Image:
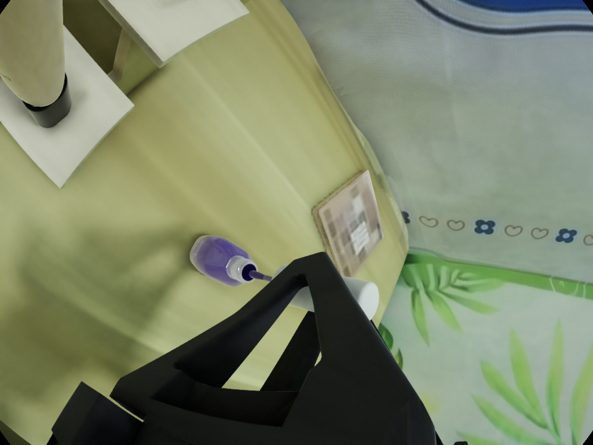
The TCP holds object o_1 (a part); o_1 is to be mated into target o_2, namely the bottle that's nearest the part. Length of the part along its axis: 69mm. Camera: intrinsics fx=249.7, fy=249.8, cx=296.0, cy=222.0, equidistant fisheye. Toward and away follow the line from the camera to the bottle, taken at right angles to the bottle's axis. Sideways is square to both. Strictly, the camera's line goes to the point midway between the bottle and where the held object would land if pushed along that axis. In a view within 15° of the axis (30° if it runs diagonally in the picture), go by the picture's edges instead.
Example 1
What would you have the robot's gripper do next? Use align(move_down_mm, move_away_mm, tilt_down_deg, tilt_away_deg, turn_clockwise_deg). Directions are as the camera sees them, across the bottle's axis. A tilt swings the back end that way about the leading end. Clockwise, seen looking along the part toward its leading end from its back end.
align(-0.1, 0.2, 3, 3, 0)
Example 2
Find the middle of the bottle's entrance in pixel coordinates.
(249, 272)
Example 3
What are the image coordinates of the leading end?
(251, 273)
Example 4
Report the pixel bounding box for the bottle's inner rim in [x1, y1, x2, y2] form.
[242, 264, 256, 280]
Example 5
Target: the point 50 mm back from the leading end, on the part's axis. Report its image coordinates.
(326, 293)
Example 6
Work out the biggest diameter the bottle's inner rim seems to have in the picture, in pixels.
17 px
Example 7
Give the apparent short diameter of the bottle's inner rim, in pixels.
14 px
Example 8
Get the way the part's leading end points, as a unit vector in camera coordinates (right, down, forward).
[-0.68, 0.00, 0.73]
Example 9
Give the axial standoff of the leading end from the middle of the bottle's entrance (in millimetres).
2.1 mm
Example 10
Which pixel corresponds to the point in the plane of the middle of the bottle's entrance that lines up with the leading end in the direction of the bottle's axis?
(248, 272)
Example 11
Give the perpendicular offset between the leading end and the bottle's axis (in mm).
0.2 mm
